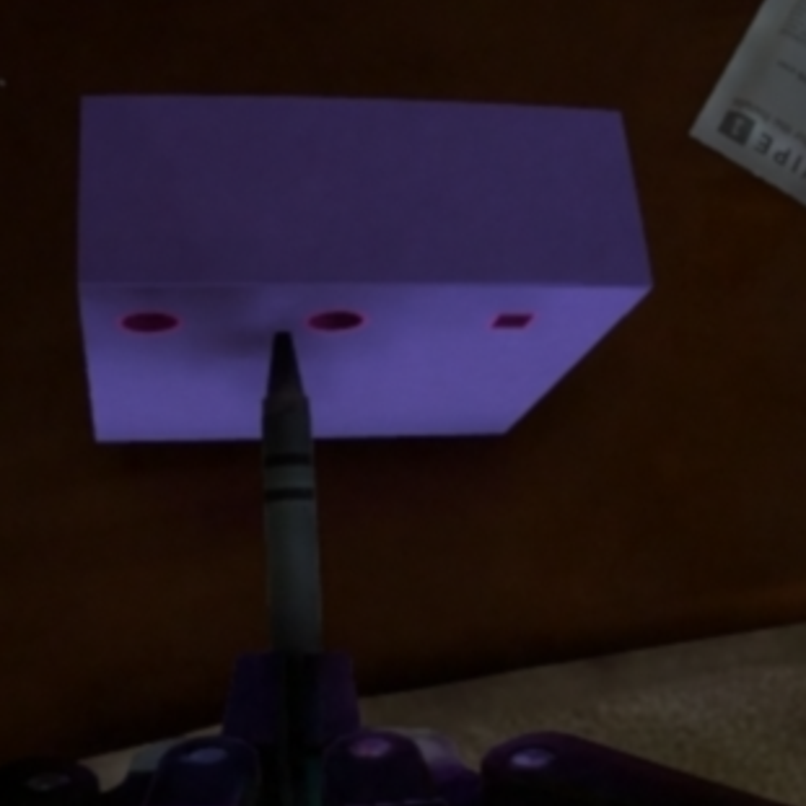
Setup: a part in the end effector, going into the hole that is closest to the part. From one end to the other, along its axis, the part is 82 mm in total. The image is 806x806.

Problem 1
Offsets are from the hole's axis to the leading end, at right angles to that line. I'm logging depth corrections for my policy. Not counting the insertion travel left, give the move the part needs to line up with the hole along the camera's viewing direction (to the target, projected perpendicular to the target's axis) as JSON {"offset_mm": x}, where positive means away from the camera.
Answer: {"offset_mm": -2.1}
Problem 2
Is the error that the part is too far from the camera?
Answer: Yes
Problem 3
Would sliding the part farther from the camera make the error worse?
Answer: Yes
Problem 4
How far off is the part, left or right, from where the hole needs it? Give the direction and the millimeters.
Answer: 8.9 mm left
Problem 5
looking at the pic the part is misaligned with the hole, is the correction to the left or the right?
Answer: to the right
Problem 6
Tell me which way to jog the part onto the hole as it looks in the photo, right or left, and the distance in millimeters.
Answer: Right, 8.9 millimeters
